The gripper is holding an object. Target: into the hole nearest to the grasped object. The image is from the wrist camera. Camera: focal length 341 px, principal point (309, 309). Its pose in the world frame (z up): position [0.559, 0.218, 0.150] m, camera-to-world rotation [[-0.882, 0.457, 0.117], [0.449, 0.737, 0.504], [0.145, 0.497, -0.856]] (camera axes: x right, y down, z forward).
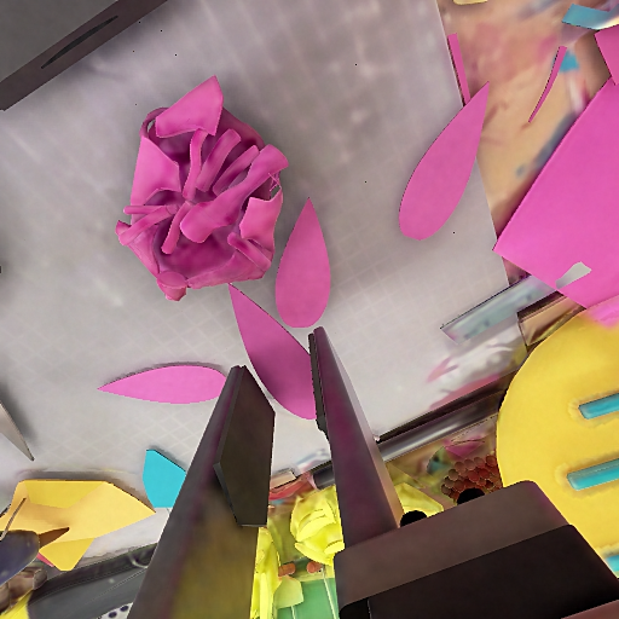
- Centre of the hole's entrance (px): (77, 41)
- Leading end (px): (228, 282)
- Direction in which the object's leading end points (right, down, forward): [-0.47, -0.81, -0.35]
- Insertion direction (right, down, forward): [-0.47, -0.84, -0.26]
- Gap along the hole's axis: 77.5 mm
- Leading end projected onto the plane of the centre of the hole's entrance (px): (79, 41)
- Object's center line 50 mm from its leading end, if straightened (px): (299, 398)
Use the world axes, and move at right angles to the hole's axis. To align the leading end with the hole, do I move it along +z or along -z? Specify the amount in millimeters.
+z, 0.4 mm
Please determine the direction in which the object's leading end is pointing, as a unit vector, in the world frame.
[0.00, -0.98, -0.17]
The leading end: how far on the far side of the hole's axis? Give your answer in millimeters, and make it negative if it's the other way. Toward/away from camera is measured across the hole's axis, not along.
+0.3
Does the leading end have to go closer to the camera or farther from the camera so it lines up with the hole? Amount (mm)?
Closer, 0.3 mm
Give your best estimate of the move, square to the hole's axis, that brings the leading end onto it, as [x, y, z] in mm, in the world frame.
[0.2, -0.1, 0.4]
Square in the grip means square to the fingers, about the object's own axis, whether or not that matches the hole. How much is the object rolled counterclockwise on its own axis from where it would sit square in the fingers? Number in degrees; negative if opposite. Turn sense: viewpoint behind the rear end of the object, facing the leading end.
+21.6
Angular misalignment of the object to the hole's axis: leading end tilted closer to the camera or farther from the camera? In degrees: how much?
Closer, 5.2 deg
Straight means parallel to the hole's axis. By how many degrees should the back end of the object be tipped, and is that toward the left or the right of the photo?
1.5°, toward the left.
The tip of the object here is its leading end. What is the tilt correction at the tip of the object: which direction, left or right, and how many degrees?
Right, 1.5°
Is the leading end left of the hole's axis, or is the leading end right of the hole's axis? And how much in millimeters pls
Right, 0.3 mm
